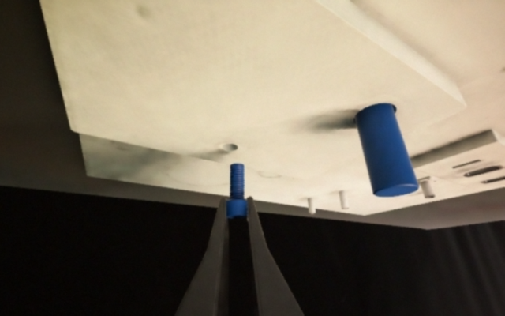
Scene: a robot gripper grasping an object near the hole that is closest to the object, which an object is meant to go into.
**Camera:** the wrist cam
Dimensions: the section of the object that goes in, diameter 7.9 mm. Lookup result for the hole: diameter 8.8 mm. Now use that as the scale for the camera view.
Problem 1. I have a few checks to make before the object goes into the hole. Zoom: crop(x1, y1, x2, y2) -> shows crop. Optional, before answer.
crop(180, 140, 280, 240)
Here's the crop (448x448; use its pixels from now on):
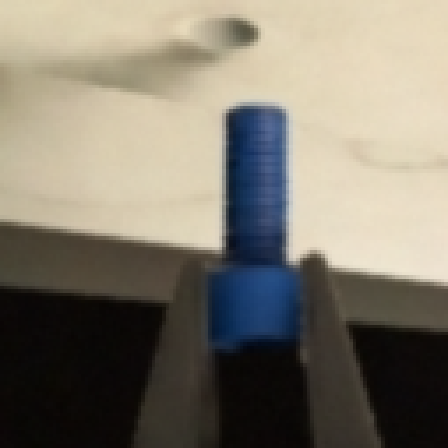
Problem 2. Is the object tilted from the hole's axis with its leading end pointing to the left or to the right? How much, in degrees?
1° left
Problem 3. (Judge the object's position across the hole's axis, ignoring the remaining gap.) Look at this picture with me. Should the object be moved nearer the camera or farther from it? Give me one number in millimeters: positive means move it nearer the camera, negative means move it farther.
+2.2 mm
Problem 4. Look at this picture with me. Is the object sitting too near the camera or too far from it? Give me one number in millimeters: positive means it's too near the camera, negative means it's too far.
-2.2 mm
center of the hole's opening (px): (223, 34)
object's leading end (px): (256, 115)
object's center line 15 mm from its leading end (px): (255, 234)
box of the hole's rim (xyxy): [187, 17, 258, 50]
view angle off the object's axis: 70°
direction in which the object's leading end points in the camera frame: [-0.02, -0.93, 0.36]
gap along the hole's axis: 10.0 mm
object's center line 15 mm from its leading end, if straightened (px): (254, 231)
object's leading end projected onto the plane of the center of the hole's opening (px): (258, 43)
